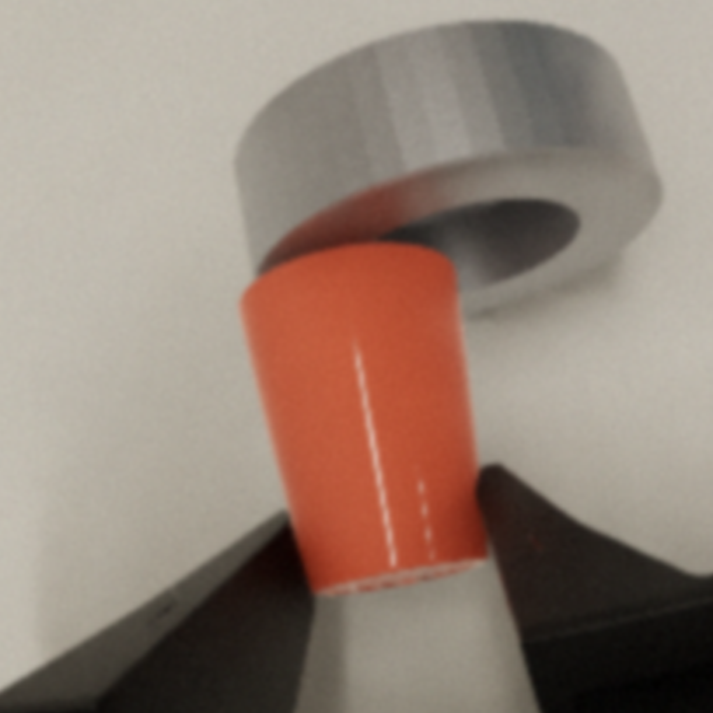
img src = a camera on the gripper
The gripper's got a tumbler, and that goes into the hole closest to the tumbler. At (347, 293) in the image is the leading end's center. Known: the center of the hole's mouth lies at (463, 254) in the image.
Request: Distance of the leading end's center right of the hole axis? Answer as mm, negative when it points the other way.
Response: -22.7

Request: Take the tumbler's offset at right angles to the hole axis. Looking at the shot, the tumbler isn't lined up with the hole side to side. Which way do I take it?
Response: Right

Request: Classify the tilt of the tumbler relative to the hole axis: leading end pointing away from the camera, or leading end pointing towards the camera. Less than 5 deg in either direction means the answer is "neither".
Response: neither

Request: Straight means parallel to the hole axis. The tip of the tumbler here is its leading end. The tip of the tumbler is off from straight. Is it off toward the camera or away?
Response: away

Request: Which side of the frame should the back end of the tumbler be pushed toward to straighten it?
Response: Right

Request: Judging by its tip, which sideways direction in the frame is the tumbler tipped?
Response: Right
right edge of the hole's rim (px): (579, 227)
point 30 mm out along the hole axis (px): (502, 407)
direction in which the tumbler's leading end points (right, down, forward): [-0.19, -0.94, 0.28]
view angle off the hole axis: 70 deg
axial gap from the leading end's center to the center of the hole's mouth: 2.7 mm
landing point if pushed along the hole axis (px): (344, 279)
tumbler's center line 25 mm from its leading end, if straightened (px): (375, 423)
